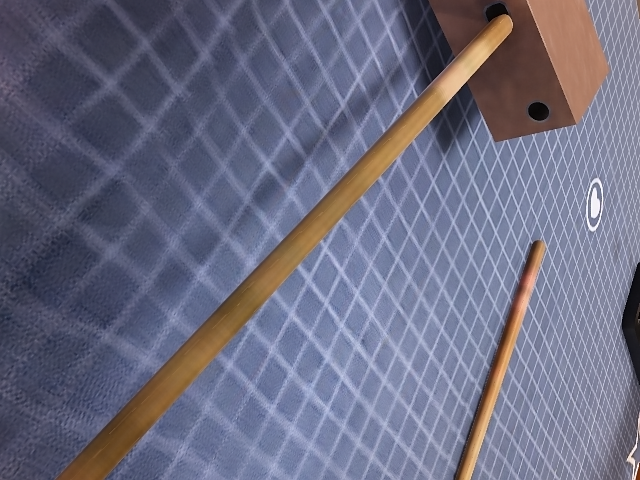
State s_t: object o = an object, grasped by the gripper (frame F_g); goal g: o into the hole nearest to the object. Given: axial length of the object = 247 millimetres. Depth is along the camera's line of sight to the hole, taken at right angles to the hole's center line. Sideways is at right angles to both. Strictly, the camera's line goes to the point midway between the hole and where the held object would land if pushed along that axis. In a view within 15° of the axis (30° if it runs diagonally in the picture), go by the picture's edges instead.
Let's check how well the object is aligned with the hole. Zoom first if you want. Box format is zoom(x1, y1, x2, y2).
zoom(470, 0, 570, 100)
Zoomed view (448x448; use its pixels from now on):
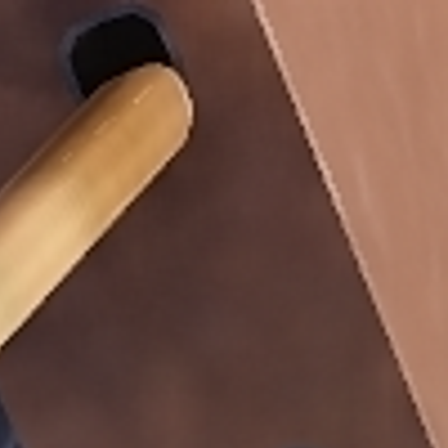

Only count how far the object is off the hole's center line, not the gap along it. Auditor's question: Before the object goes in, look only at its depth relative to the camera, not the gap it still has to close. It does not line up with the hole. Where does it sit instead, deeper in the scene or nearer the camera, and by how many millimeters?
Nearer the camera, 2.9 mm

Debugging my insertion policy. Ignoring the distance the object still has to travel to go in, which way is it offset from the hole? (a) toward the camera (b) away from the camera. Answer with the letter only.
a

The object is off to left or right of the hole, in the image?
Right

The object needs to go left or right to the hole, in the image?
Left

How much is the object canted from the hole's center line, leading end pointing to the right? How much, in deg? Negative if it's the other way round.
+1
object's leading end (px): [157, 98]
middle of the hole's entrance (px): [122, 68]
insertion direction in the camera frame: [0.55, -0.62, 0.56]
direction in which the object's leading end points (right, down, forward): [0.56, -0.62, 0.55]
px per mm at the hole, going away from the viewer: 12.0
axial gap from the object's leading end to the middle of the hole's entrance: 4.6 mm
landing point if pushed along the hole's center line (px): [179, 73]
